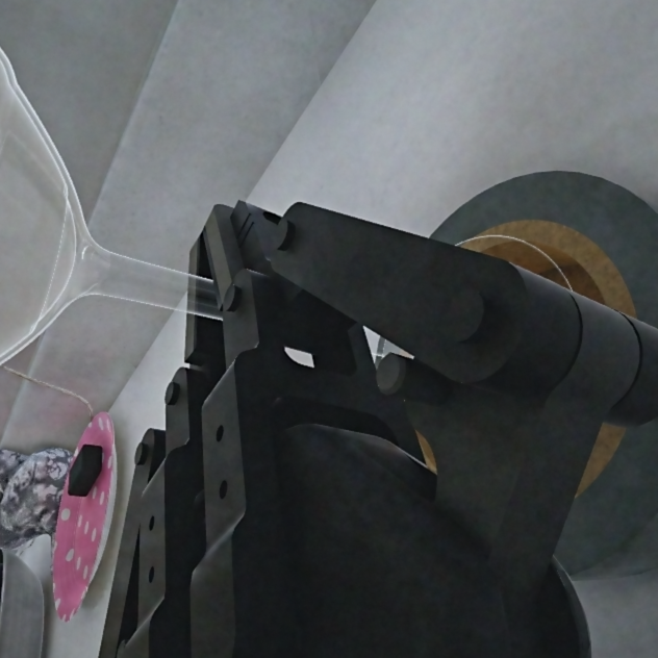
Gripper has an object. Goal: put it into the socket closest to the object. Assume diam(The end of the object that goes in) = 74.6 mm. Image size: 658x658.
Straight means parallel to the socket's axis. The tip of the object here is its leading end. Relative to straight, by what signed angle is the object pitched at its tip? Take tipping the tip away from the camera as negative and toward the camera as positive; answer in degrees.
-2°

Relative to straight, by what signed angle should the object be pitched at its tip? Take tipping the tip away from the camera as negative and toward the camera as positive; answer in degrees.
+2°

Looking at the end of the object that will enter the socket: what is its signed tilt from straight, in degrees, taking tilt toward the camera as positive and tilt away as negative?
-2°
